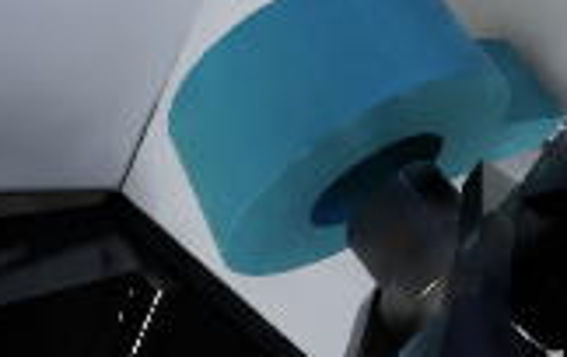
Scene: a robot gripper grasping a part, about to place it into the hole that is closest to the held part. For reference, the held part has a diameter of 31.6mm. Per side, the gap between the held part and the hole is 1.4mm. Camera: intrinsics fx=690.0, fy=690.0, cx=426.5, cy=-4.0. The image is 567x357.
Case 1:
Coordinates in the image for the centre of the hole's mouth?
(379, 181)
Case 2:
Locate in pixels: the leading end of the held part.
(390, 200)
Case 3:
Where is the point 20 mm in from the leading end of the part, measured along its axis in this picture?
(447, 270)
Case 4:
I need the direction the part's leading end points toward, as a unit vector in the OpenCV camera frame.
[-0.63, -0.58, 0.51]
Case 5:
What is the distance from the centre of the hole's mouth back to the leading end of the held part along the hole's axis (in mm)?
5.2 mm
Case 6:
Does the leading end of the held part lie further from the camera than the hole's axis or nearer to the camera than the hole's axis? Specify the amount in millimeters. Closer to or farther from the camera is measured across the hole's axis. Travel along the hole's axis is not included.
Hard to tell from this view: somewhere between 2.0 mm nearer and 8.0 mm further. A closer look or another angle would help.
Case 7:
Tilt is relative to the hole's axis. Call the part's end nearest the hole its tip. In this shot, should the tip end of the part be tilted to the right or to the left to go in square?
It should be tilted to the right.
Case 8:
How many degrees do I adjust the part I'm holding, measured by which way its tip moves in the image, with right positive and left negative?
8°
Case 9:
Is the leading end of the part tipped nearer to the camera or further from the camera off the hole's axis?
further
